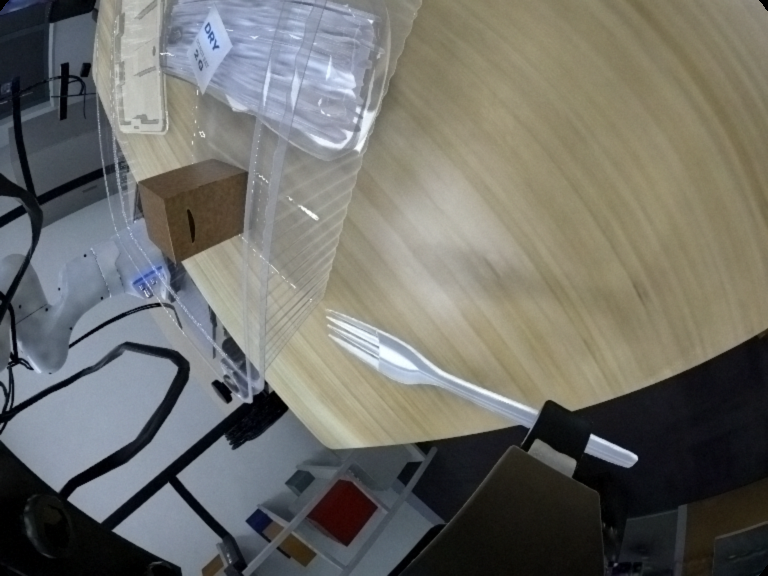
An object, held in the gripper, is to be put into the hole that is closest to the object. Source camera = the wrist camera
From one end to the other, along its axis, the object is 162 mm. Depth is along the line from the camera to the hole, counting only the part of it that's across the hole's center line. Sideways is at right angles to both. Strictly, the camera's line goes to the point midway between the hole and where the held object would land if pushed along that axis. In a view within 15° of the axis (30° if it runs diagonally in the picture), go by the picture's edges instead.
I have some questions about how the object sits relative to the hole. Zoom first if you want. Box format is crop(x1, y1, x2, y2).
crop(90, 60, 500, 470)
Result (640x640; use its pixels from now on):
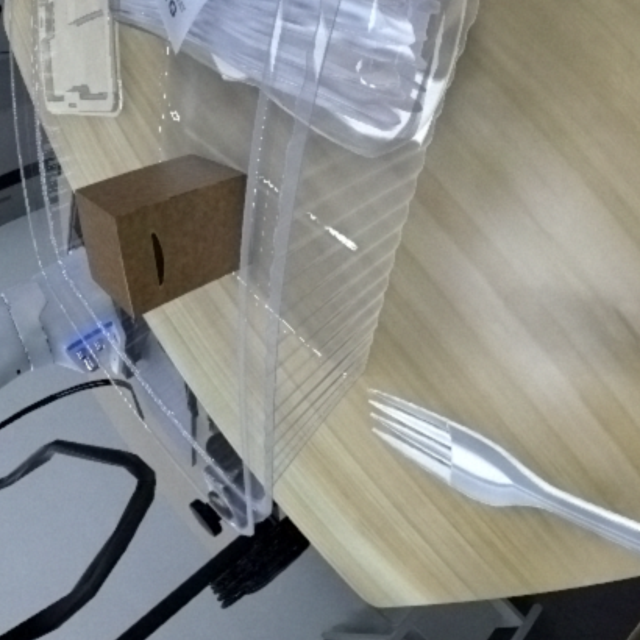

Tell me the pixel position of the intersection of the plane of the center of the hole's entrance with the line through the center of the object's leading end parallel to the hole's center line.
[177, 279]

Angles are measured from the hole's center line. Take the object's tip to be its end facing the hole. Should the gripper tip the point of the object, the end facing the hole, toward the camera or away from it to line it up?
Toward the camera

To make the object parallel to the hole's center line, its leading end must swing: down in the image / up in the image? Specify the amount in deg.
up, 3°

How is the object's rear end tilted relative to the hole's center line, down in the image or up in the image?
up

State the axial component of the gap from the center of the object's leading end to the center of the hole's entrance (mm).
126.1 mm

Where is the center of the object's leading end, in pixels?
[369, 407]

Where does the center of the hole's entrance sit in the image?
[159, 258]

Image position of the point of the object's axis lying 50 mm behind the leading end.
[490, 470]

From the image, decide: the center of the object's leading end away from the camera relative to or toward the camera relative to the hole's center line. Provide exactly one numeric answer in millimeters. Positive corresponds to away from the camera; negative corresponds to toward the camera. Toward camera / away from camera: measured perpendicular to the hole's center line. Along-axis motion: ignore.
+16.4

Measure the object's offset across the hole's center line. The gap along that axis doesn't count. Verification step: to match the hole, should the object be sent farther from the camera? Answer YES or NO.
NO

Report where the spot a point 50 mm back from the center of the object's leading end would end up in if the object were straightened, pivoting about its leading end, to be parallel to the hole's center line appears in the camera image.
[493, 483]

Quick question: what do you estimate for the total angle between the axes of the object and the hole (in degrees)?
12°
